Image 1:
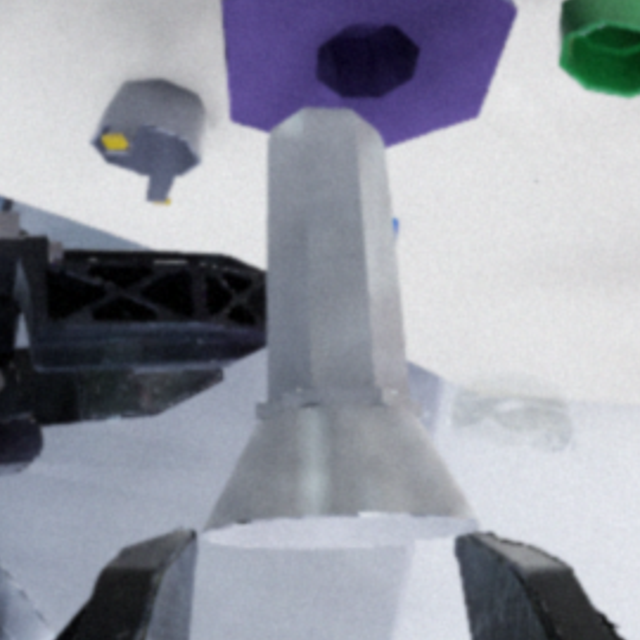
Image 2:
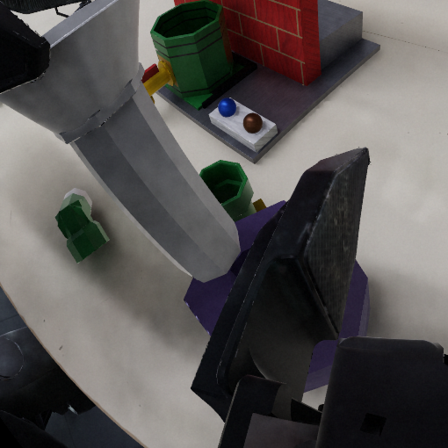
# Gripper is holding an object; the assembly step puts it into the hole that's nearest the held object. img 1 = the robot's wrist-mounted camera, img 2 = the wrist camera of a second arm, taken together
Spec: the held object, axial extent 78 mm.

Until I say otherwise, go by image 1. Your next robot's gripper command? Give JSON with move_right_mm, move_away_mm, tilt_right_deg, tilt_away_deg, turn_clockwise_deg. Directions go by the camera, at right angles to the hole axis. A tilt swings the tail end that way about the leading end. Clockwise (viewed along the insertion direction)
{"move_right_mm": 13.0, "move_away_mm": 4.6, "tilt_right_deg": 5, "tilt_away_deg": 0, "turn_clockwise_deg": 0}
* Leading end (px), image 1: [323, 142]
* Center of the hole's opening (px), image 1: [367, 62]
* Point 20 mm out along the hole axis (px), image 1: [383, 119]
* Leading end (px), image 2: [212, 252]
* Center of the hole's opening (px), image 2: [255, 268]
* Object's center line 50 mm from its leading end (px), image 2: [116, 131]
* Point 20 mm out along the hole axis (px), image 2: [227, 236]
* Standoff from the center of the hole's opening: 27.8 mm
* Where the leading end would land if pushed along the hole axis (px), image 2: [256, 297]
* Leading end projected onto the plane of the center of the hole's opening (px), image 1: [307, 59]
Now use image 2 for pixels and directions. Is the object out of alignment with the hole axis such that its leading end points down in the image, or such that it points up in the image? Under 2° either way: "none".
none
